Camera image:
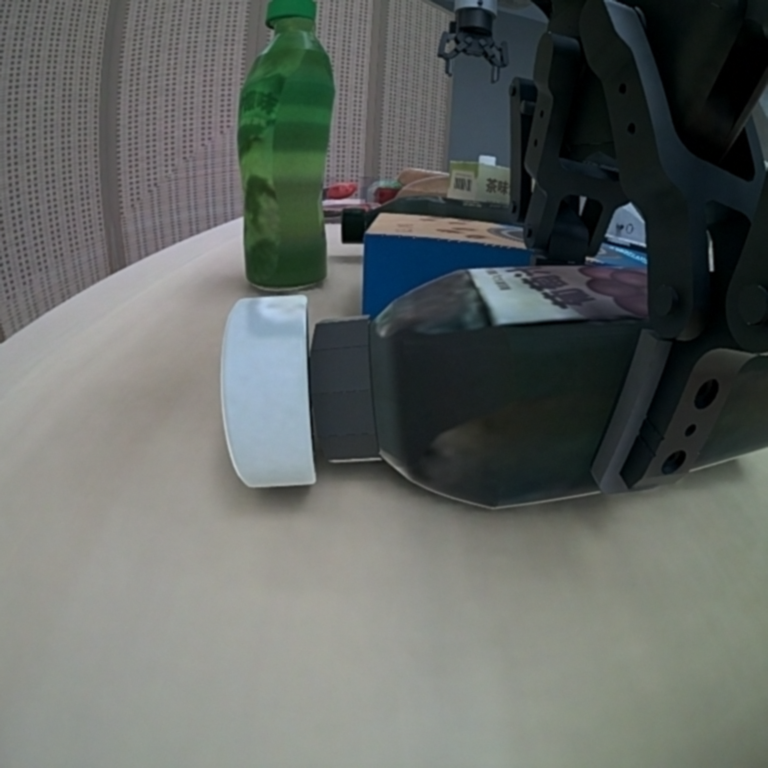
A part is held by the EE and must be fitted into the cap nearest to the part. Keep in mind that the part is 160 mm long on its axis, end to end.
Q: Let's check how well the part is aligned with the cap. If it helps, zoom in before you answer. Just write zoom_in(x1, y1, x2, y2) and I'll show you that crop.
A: zoom_in(250, 130, 720, 600)
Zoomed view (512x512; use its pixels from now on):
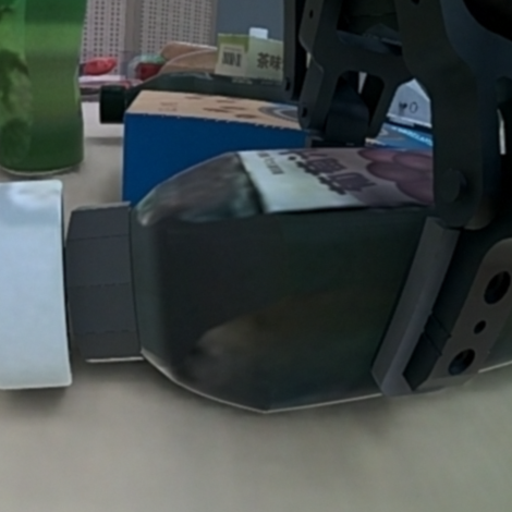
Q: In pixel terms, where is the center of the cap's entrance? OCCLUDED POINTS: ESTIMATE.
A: [64, 282]
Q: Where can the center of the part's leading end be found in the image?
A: [84, 284]
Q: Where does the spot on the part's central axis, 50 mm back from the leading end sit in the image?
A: [293, 267]
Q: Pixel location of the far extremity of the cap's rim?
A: [66, 282]
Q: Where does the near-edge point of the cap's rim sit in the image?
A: [61, 282]
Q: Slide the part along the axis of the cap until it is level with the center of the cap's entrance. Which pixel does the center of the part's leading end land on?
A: [65, 285]
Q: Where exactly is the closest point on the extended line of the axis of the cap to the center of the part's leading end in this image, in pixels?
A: [85, 281]
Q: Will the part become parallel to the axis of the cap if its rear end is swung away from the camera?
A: yes
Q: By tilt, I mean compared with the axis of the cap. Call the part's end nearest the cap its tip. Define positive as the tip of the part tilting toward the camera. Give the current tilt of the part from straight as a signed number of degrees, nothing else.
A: -13
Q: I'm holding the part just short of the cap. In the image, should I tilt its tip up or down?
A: Up
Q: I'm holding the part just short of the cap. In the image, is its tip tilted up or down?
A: Down
